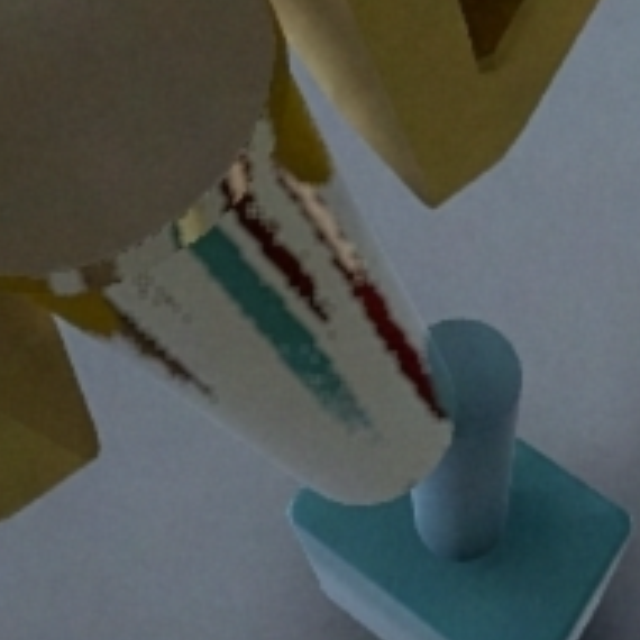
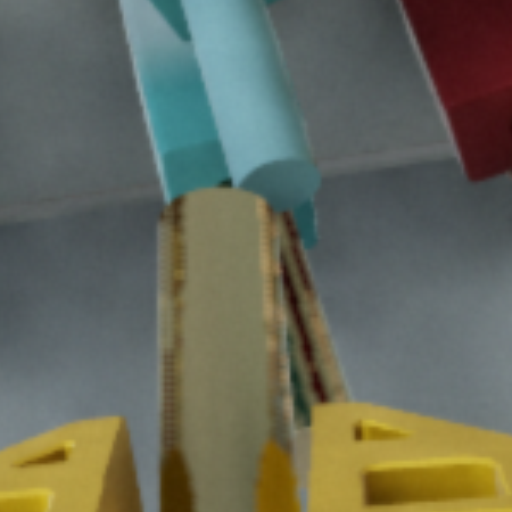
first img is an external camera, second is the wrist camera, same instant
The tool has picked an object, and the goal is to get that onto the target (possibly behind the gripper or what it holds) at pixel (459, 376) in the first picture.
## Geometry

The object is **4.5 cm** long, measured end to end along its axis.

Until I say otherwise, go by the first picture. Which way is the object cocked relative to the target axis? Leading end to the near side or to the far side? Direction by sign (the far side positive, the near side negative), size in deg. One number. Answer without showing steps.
+4
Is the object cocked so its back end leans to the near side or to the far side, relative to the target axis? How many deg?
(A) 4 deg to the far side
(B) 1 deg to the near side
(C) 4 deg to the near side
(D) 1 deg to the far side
C
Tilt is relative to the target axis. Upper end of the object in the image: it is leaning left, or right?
left
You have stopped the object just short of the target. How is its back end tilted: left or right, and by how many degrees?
Left, 10°
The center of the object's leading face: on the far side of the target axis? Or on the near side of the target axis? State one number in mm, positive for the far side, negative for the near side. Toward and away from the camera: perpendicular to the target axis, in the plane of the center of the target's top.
-3.0
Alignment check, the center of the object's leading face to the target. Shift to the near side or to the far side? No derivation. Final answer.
Far side
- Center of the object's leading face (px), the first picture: (368, 412)
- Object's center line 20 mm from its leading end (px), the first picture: (282, 315)
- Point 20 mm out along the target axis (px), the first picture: (458, 250)
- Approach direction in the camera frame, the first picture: [-0.02, 0.56, 0.83]
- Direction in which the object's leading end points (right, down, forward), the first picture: [0.13, 0.49, 0.86]
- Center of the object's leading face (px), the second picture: (217, 223)
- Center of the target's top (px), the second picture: (278, 186)
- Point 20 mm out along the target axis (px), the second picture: (326, 344)
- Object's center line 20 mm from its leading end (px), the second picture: (224, 389)
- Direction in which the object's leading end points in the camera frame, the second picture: [-0.01, -0.71, 0.71]
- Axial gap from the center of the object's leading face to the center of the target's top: 3.1 mm
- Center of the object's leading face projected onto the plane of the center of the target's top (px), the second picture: (211, 199)
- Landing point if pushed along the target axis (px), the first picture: (371, 427)
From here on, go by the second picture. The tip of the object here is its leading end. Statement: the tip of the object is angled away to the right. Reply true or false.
true
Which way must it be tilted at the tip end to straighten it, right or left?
left
